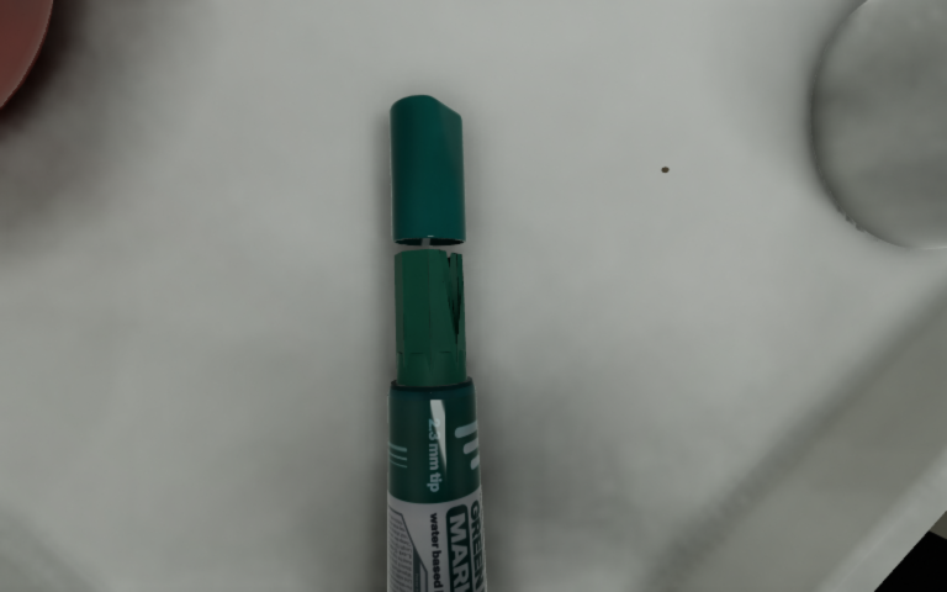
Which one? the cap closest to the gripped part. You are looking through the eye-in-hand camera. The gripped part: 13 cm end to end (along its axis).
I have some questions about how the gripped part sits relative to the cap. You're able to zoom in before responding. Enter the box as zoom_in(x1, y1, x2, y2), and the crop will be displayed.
zoom_in(280, 170, 570, 460)
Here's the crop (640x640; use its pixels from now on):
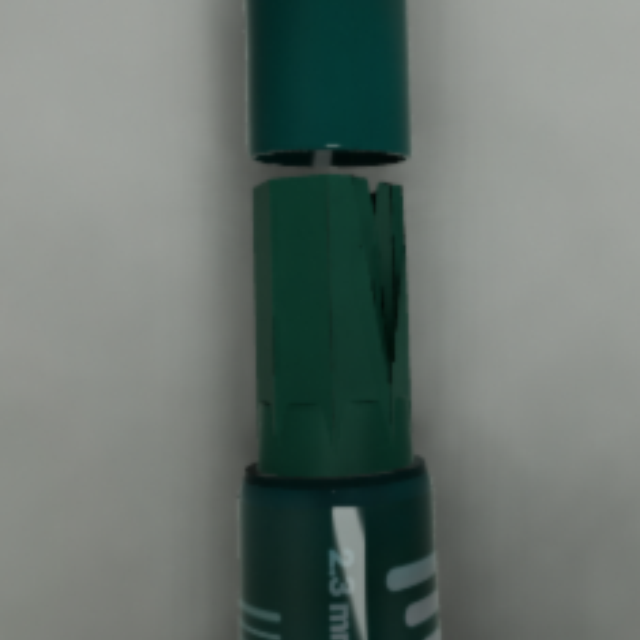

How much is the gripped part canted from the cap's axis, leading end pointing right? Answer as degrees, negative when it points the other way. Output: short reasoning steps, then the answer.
Leading end at (328, 187)
30 mm back along its center line: (336, 478)
If it were straight, that would be at (334, 472)
The difference has a component of 2.0 px right
At about 9.69 px/mm, that's 2.0 / 9.69 = 0.2 mm
Its back end leans asin(0.2 / 30) = 0° that way
Final answer: 0

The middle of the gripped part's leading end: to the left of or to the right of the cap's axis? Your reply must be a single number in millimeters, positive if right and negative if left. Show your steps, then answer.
Leading end at (328, 187), cap at (329, 158)
Gap along the axis ≈ 3.4 mm
Pushed straight in, it lands at (328, 154)
Its miss has a component of 1.7 px left
Scale that way ≈ 9.42 px/mm
Offset = 1.7 / 9.42 = 0.2 mm
Final answer: -0.2

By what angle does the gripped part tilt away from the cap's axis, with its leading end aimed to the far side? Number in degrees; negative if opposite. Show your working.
Leading end at (328, 187)
30 mm back along its center line: (336, 478)
If it were straight, that would be at (334, 472)
The difference has a component of 6.4 px to the near side
At about 2.41 px/mm, that's 6.4 / 2.41 = 2.7 mm
Its back end leans asin(2.7 / 30) = 5° that way, so its leading end points to the far side
Final answer: 5

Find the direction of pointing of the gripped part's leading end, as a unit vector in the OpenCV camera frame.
[-0.03, -1.00, 0.06]

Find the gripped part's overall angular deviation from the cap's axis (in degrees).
5
